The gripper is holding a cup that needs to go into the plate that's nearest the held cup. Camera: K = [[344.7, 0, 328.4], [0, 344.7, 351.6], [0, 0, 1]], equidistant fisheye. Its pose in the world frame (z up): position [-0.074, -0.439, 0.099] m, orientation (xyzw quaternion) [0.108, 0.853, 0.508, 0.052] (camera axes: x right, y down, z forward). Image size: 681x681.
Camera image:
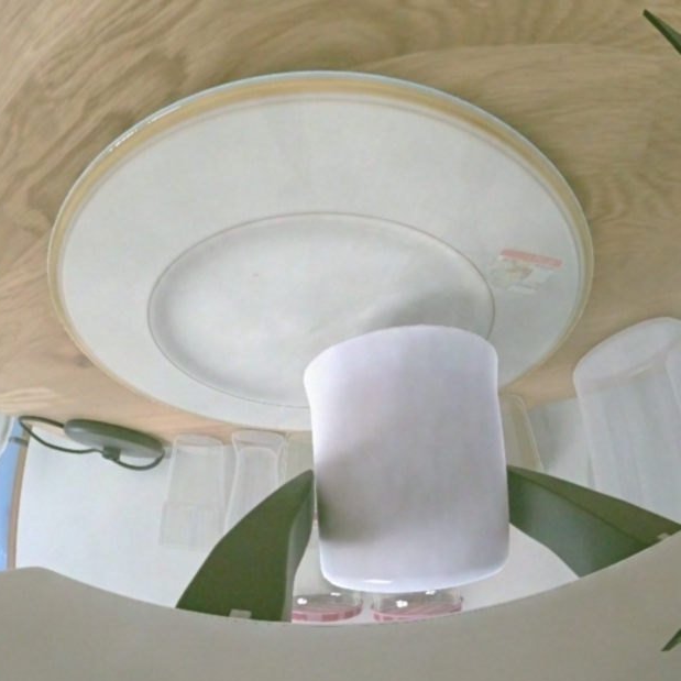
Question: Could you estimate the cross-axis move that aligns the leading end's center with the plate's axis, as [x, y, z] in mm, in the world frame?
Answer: [38.4, 7.5, 0.0]

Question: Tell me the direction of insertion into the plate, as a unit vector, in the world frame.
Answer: [0.00, 0.00, -1.00]

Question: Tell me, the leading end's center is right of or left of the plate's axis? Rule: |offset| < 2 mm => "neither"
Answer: Right

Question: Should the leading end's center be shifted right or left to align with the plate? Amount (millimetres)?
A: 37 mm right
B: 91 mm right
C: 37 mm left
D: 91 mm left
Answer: C

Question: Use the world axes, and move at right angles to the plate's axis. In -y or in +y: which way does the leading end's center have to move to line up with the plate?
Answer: +y

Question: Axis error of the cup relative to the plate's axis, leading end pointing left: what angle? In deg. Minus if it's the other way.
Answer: -1

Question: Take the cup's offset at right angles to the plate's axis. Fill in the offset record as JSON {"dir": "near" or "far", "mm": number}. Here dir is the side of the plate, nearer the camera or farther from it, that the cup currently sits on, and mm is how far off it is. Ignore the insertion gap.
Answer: {"dir": "near", "mm": 13}

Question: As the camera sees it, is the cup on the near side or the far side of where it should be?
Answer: the near side

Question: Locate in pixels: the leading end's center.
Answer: (401, 378)

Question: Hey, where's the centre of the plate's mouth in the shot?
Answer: (320, 365)

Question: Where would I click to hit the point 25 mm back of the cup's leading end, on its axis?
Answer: (407, 433)

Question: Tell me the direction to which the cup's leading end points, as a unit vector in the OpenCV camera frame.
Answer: [-0.01, -0.87, 0.49]

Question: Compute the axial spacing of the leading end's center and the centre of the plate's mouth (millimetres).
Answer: 15

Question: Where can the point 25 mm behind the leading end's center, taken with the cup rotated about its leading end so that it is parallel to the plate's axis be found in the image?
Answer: (407, 433)

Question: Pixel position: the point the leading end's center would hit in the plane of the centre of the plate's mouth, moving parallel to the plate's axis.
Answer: (397, 347)
